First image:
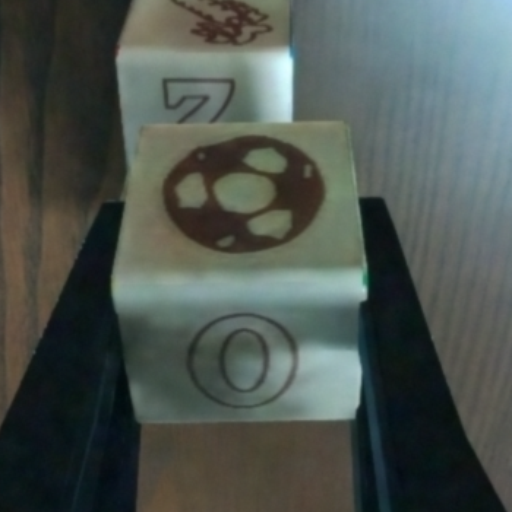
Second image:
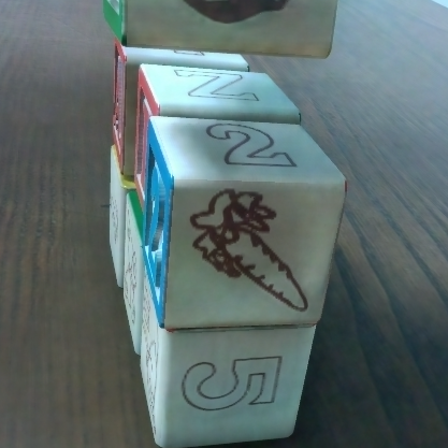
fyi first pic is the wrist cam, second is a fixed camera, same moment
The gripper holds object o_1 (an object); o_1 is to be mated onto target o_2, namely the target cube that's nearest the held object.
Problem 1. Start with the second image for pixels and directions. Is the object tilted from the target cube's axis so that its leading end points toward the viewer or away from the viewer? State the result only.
toward

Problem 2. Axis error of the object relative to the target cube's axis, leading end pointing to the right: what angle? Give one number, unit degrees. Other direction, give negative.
+2

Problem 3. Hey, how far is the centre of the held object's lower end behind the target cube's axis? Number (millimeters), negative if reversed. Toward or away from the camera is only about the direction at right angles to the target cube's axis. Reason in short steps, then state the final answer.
The second image: leading end at [209, 39], target cube at [243, 144]
The first image: leading end at [247, 189], target cube at [206, 123]
Let g be the gap along the axis, d the offset away from the second image's camera, and s the offset to the right in the second image
s ≈ -7.6 mm
In the second image it looks 15.4 mm out along the axis: 0.94 g + 0.34 d + 0.01 s = 15.4
In the first image it looks 9.4 mm out along the axis: 0.6 g + 0.8 d - 0.08 s = 9.4
Solving: g = 17.1 mm, d = -1.9 mm
Answer: -1.9
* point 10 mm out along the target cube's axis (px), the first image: [201, 159]
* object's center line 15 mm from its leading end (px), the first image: [245, 266]
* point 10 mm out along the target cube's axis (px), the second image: [250, 87]
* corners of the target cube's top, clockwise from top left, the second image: [147, 112], [300, 121], [351, 180], [169, 174]
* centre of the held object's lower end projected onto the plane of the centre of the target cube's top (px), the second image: [200, 142]
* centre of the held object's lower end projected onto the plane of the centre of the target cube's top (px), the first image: [251, 123]

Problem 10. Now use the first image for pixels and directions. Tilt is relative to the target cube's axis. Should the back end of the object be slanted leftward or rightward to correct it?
It should be slanted leftward.

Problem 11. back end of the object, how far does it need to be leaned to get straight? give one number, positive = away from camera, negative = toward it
-5°

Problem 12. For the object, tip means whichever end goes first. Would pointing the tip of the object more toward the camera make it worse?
Yes
